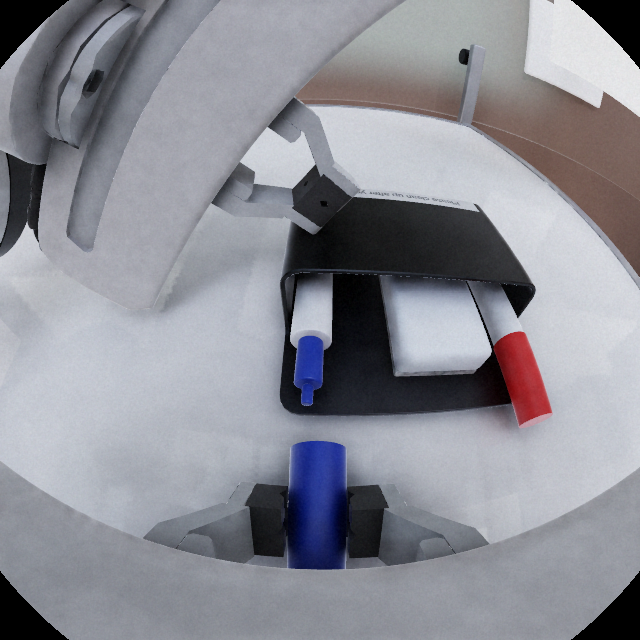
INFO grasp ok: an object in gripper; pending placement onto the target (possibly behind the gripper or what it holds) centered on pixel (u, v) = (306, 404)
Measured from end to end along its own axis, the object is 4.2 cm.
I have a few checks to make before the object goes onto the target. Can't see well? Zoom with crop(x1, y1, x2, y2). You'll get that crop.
crop(220, 350, 420, 550)
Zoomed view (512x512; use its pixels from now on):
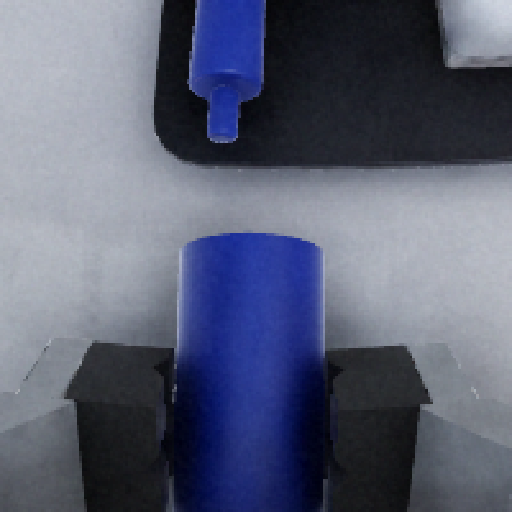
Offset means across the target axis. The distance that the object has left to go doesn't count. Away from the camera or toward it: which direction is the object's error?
Toward the camera.
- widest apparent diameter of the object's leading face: 144 px
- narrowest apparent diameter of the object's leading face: 45 px
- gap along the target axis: 17.6 mm
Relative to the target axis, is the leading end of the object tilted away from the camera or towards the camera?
away
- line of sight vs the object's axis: 71 degrees
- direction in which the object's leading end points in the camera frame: [0.01, -0.70, 0.71]
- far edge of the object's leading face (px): [249, 277]
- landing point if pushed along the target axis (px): [254, 135]
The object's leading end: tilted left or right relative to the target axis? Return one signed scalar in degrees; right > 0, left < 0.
0
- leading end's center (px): [251, 257]
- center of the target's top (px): [221, 139]
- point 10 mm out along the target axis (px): [219, 205]
